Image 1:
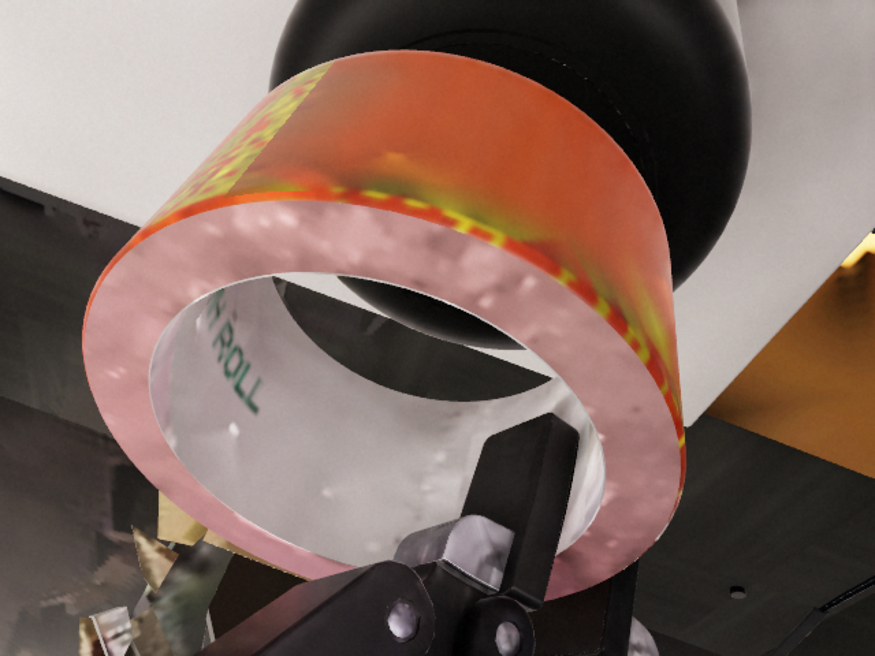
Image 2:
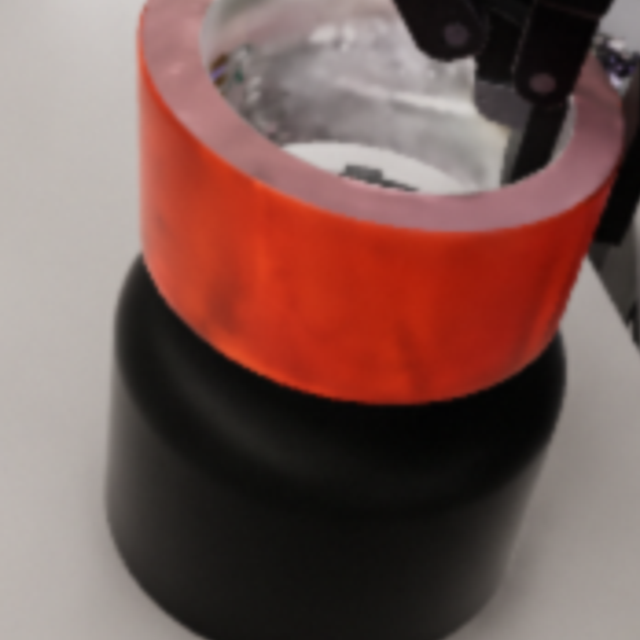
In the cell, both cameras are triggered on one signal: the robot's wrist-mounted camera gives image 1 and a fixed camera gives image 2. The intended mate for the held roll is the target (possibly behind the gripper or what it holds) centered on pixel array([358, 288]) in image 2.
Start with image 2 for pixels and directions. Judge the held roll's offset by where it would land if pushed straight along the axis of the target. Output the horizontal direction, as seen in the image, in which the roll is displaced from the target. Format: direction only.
left
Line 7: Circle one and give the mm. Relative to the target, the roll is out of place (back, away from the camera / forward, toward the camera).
Forward, toward the camera, 10 mm
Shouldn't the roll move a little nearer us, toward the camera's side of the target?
No
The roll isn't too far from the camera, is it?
No, it isn't.
